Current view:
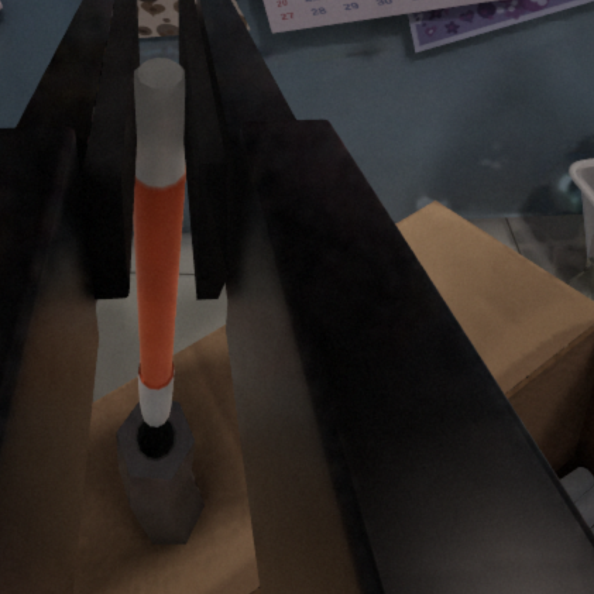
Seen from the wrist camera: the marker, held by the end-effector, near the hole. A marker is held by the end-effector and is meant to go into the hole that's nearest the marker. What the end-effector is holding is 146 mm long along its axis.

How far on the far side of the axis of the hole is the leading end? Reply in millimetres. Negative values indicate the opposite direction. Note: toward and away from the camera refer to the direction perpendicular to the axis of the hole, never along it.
-2.5
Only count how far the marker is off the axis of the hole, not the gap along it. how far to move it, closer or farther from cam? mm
farther, 2.5 mm
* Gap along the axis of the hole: 24.4 mm
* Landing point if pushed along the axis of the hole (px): [154, 444]
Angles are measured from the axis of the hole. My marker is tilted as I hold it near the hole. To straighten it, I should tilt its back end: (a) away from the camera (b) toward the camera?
a
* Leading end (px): [155, 412]
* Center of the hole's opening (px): [155, 436]
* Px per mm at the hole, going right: 2.9
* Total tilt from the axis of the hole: 9.0 degrees
